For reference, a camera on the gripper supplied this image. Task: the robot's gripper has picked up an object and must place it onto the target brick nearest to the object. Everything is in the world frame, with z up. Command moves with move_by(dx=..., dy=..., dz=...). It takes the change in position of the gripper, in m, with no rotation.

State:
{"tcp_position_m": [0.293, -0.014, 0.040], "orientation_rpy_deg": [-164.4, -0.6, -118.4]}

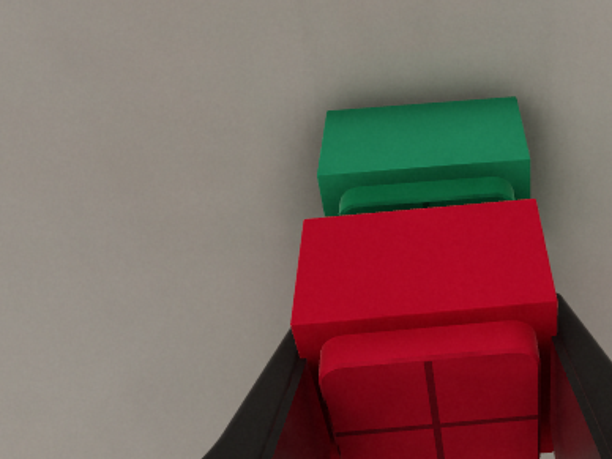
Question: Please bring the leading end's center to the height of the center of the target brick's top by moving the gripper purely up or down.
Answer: move_by(dx=0.000, dy=0.000, dz=-0.006)

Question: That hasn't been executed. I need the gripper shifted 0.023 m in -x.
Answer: move_by(dx=-0.023, dy=0.000, dz=0.000)
